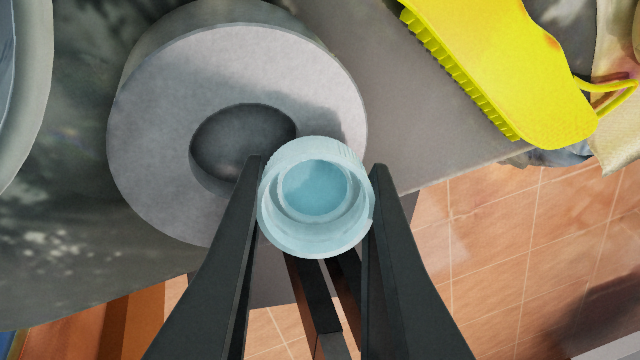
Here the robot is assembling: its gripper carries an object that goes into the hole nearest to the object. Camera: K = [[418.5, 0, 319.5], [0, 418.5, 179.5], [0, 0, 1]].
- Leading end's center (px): (314, 182)
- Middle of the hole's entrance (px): (248, 155)
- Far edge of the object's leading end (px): (326, 225)
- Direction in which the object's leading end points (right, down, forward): [-0.03, -0.42, 0.91]
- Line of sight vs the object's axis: 25°
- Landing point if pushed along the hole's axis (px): (309, 172)
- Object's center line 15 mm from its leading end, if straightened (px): (328, 214)
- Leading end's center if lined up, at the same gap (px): (250, 166)

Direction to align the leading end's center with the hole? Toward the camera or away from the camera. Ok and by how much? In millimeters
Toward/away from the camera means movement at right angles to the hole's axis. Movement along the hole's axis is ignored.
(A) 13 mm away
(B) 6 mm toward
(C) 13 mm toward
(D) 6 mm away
C

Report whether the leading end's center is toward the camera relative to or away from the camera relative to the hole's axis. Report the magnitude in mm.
Away, 13 mm

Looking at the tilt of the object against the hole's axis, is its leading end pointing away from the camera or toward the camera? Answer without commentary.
Away

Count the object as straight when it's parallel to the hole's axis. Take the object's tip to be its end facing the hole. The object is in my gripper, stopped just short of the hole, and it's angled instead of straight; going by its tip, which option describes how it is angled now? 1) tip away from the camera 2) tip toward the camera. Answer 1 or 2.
1

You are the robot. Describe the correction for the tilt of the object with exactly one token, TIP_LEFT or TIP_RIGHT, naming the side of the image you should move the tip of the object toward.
TIP_LEFT

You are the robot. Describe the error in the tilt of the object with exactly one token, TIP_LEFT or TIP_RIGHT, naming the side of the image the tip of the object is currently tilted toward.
TIP_RIGHT
